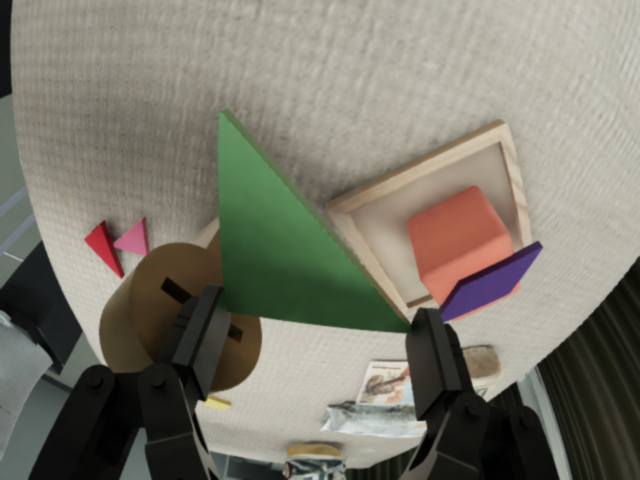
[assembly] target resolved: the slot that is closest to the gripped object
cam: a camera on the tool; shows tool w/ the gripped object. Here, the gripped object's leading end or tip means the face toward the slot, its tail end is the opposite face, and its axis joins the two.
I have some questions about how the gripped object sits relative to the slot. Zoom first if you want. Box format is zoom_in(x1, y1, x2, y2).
zoom_in(140, 190, 430, 480)
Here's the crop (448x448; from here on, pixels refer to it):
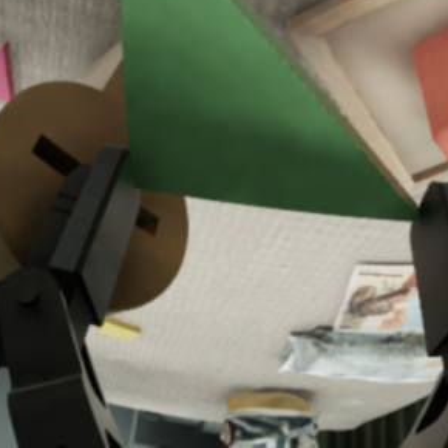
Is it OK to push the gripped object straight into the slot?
No. Swing the gripped object's tail end 3° towards the camera, pivoting on its leading end. Roll it 4° counterclockwise, as seen from its tail end. Shift the gripped object 3 mm up in the image and 3 mm away from the camera. Then guide it straight in.
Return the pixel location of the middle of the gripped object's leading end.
[136, 179]
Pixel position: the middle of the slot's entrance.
[99, 188]
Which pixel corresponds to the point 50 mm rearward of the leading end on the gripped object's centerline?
[300, 80]
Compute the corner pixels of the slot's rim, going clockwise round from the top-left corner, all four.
[41, 133], [159, 218], [154, 237], [31, 152]
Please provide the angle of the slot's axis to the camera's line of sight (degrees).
40°
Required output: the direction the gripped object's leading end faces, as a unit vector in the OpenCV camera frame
[-0.79, 0.49, 0.35]
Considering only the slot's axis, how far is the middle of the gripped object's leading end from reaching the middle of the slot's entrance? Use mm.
17 mm
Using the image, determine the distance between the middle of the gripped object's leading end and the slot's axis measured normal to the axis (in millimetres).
4 mm
